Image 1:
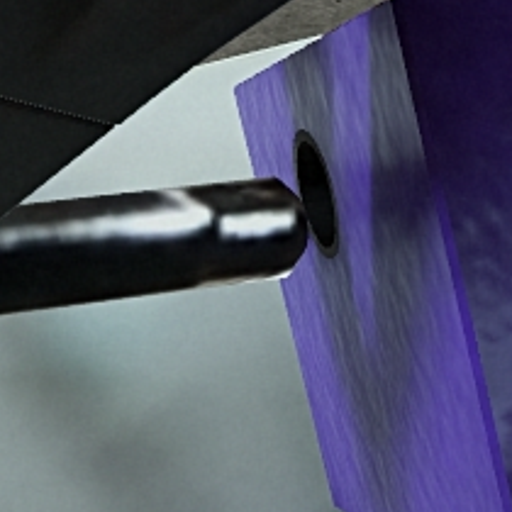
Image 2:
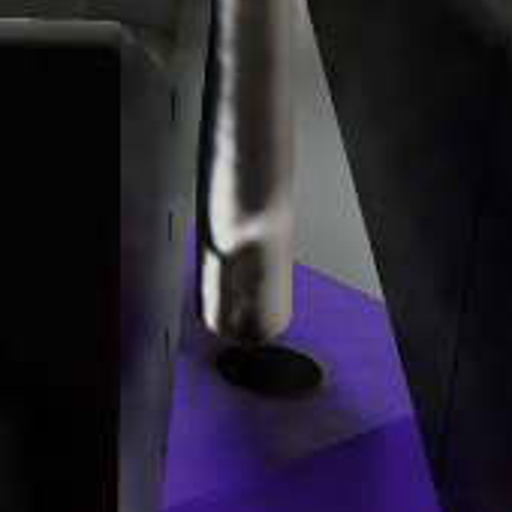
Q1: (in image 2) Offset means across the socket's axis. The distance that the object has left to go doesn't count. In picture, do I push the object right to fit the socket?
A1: Yes

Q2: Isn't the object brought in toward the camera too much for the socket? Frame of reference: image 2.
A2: No

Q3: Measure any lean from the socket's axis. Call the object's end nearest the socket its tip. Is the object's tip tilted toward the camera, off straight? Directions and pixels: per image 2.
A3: No.

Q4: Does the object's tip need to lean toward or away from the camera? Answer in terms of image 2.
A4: It needs to lean toward the camera.
